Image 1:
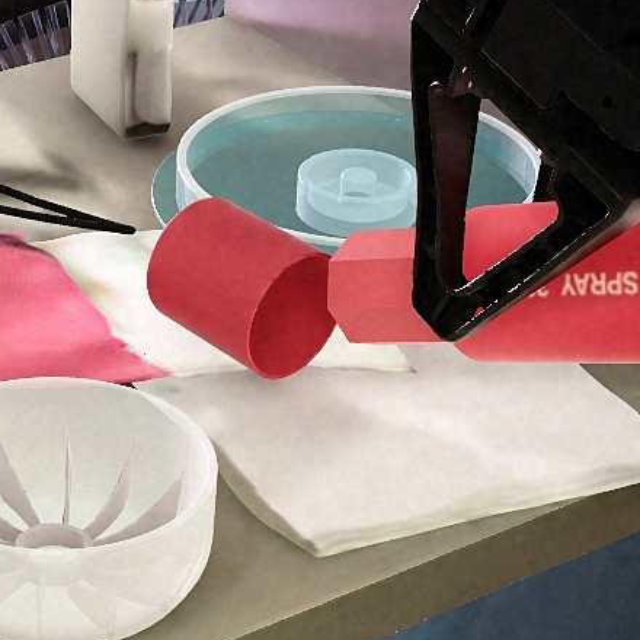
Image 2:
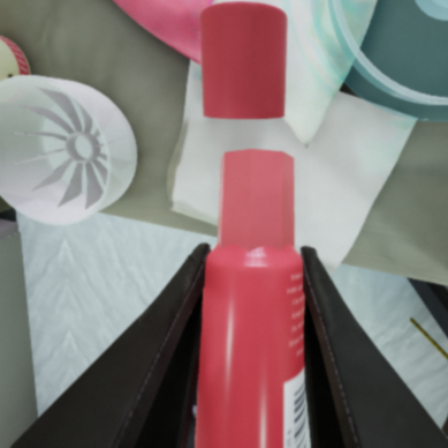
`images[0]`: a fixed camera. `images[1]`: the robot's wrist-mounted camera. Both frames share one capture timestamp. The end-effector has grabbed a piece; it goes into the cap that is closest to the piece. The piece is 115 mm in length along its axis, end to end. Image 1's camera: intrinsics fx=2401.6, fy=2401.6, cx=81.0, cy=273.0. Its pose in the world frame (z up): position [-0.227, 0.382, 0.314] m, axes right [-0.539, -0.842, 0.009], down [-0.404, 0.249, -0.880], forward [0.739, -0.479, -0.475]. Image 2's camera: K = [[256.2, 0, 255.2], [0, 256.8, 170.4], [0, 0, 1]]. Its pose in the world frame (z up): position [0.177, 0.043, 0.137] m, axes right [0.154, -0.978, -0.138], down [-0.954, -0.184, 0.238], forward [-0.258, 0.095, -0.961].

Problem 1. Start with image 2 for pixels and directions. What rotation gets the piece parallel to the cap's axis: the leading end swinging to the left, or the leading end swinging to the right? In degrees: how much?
left, 1°
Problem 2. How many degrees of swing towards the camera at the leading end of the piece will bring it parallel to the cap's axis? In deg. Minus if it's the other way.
26
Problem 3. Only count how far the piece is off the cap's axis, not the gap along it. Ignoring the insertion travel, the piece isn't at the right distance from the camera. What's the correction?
Move it farther from the camera.
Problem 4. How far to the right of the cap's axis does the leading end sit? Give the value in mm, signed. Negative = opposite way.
5.1
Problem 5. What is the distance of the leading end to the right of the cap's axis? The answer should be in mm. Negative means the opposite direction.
5.1
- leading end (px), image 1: (366, 288)
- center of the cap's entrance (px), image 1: (296, 316)
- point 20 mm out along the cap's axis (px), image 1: (356, 351)
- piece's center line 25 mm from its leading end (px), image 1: (446, 285)
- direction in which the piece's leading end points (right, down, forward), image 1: [-0.64, 0.03, 0.77]
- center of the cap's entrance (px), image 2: (244, 115)
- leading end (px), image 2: (256, 157)
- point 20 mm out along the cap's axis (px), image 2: (244, 161)
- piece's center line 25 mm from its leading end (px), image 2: (255, 224)
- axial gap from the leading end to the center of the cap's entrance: 15.0 mm
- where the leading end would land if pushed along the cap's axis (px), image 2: (257, 118)
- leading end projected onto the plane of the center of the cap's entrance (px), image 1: (321, 263)
